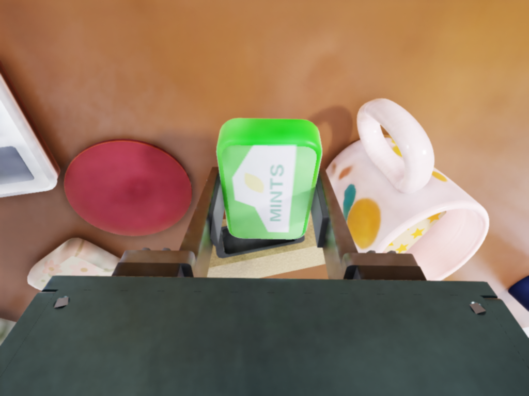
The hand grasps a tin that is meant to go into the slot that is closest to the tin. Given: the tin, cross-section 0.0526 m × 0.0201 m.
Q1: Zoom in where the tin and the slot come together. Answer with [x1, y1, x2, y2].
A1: [120, 40, 360, 280]
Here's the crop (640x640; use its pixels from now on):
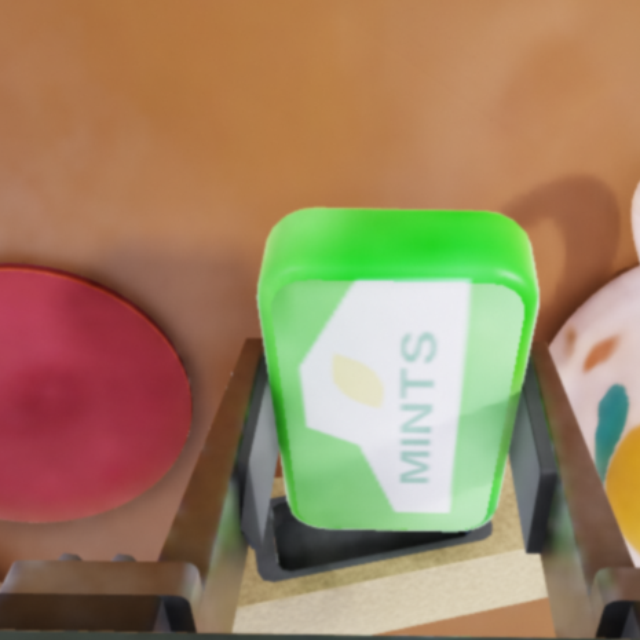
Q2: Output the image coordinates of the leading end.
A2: (392, 503)
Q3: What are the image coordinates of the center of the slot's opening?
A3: (370, 519)
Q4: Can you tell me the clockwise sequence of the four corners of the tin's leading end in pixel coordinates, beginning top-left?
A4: (314, 473), (470, 476), (474, 534), (309, 531)
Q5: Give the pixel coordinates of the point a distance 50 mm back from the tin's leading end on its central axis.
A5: (395, 370)
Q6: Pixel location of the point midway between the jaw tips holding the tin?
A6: (395, 385)
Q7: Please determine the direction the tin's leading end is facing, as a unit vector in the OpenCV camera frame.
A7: [-0.01, 0.66, 0.75]
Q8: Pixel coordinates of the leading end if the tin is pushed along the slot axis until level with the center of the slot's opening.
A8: (391, 527)
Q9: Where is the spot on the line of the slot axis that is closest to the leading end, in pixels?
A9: (370, 494)
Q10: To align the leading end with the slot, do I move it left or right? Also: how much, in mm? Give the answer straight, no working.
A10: left, 6 mm
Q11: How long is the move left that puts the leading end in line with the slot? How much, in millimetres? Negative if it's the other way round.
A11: 6
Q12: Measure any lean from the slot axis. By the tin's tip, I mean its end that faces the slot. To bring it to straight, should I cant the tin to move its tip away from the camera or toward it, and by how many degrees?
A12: Tip away from the camera, 2°
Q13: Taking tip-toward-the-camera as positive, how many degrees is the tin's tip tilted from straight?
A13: 2 degrees
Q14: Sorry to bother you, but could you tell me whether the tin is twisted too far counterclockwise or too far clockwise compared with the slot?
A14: Clockwise
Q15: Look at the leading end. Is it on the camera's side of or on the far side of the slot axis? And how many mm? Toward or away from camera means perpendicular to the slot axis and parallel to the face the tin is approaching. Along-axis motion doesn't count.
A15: camera's side, 3 mm
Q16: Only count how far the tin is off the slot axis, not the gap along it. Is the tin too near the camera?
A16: Yes
